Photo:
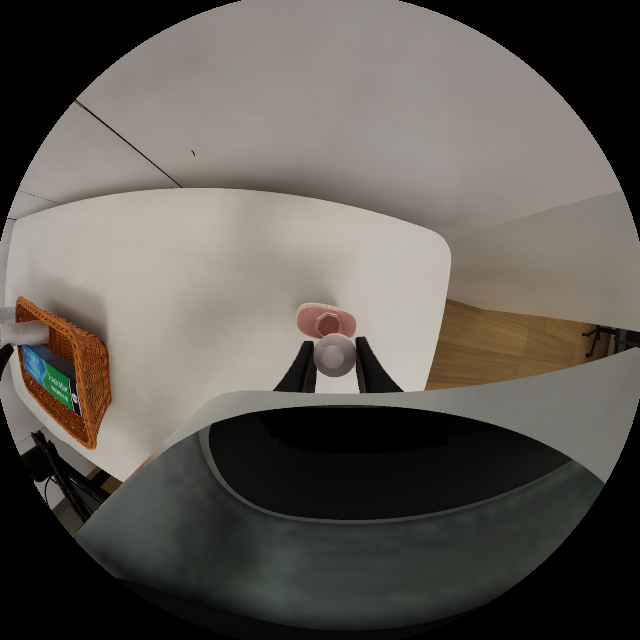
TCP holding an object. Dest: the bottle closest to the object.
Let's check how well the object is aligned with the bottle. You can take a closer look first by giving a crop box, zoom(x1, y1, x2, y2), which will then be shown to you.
zoom(290, 300, 390, 400)
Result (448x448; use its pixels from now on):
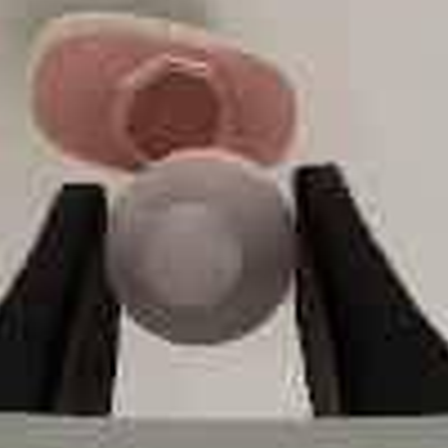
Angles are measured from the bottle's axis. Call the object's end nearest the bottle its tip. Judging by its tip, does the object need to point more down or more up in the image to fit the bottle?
up
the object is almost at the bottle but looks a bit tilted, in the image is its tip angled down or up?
its tip is angled down.
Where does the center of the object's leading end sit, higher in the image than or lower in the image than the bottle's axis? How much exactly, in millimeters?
14 mm lower
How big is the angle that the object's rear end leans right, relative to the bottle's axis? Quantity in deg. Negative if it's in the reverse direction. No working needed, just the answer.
-10.4
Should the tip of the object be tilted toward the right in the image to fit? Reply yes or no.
no
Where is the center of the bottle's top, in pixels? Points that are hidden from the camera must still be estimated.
[180, 125]
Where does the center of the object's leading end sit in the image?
[205, 235]
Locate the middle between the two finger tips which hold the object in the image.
[201, 220]
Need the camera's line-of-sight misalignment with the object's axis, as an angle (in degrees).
10.5
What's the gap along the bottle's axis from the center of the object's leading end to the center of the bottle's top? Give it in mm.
Hard to tell when looking along the axis: probably 0 to 16 mm. A side view would help.
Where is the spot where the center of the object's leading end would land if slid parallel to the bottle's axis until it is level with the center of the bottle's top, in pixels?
[195, 216]
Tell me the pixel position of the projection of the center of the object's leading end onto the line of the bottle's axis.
[189, 137]
